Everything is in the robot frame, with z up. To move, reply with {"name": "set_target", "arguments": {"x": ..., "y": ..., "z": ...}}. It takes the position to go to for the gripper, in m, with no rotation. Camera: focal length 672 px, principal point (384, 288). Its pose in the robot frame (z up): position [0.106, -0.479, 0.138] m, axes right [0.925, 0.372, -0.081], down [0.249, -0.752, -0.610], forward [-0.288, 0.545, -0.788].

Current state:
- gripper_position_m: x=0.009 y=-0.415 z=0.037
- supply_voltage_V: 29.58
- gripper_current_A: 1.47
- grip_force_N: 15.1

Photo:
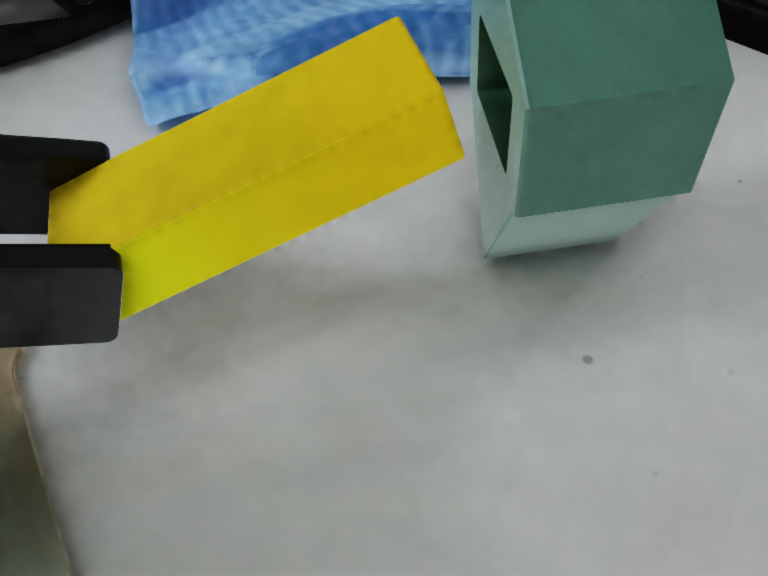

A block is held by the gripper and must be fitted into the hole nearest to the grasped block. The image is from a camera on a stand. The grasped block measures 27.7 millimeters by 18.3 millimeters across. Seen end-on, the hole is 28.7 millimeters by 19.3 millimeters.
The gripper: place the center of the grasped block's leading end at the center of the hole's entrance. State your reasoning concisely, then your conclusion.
Now at x=0.009 y=-0.415 z=0.037
Move by x=0.011 y=0.005 z=-0.004
x: 0.009 + 0.011 = 0.020
y: -0.415 + 0.005 = -0.410
z: 0.037 - 0.004 = 0.033
Answer: {"name": "set_target", "arguments": {"x": 0.020, "y": -0.410, "z": 0.033}}
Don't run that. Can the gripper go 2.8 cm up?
{"name": "set_target", "arguments": {"x": 0.009, "y": -0.415, "z": 0.065}}
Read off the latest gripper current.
1.47 A
